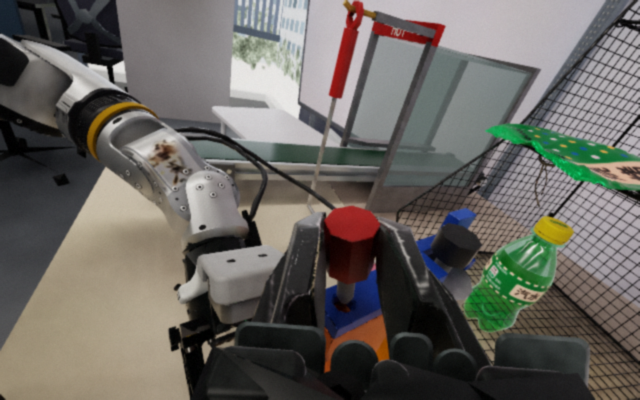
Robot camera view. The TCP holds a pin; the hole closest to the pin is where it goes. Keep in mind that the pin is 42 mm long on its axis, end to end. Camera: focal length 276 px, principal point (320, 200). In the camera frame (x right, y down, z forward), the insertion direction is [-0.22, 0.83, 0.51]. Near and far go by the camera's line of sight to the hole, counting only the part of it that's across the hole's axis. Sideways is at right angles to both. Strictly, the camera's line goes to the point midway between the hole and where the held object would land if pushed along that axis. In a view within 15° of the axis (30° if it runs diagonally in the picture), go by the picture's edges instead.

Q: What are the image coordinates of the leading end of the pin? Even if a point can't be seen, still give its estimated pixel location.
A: (344, 299)
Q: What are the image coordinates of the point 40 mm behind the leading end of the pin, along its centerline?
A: (351, 226)
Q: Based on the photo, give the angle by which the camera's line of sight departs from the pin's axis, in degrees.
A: 35°
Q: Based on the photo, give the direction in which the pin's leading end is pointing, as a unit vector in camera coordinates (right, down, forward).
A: [-0.01, 0.81, 0.58]
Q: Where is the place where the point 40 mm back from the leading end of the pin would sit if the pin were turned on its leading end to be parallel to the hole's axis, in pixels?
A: (375, 223)
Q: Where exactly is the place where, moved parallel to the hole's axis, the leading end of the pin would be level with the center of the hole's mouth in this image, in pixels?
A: (343, 301)
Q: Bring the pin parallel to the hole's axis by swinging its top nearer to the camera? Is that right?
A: No
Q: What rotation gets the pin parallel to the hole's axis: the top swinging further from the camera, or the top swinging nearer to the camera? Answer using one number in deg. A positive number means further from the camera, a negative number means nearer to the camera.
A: 8
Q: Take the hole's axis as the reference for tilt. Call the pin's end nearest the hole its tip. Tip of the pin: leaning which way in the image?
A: Right
